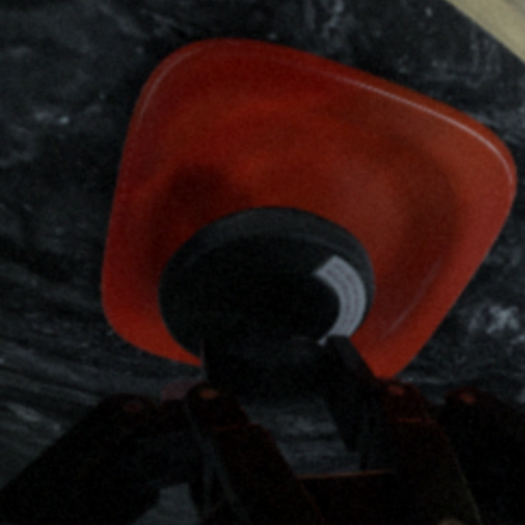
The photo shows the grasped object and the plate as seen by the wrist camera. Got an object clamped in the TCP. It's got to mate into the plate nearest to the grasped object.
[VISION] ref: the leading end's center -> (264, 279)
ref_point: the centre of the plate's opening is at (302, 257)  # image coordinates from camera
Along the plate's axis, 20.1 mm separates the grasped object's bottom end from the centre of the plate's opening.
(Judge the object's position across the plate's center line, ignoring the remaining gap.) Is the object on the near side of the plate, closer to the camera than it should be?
Yes
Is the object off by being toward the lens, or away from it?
Toward the lens, 7.4 mm.
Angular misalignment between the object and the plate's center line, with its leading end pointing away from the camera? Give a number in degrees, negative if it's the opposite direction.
-8.4
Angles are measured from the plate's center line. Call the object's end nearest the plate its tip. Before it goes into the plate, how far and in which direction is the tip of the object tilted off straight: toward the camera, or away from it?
8.4° toward the camera
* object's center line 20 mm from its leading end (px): (271, 323)
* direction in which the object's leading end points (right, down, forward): [-0.01, -0.79, 0.61]
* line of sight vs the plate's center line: 36.8°
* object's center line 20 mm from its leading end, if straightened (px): (267, 317)
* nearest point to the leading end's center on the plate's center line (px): (308, 290)
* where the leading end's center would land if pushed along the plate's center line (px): (262, 246)
